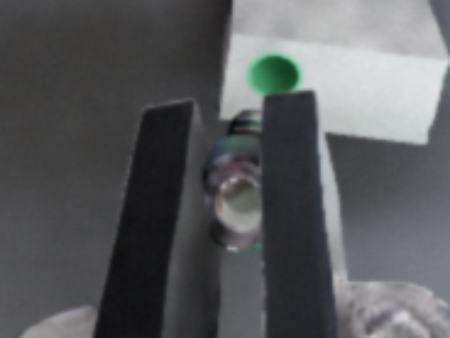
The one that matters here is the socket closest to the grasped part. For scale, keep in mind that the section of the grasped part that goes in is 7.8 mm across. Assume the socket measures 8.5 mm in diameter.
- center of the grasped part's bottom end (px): (252, 133)
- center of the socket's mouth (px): (274, 75)
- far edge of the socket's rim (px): (274, 95)
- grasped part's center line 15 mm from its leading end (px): (245, 173)
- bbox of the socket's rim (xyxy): [250, 55, 299, 95]
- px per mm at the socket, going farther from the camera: 4.6
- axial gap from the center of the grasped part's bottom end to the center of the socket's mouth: 9.8 mm
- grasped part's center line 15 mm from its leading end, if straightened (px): (251, 212)
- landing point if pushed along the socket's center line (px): (252, 91)
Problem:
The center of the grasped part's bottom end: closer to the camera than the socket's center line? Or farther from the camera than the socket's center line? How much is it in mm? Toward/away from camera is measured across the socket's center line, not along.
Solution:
3.4 mm farther
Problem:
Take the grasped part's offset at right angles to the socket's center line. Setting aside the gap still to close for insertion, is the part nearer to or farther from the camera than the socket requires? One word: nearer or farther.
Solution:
farther
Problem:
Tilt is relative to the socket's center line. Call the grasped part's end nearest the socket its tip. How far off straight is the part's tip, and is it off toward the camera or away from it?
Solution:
23°, away from the camera
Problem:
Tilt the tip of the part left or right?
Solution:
Left
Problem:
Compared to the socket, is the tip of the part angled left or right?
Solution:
Right.
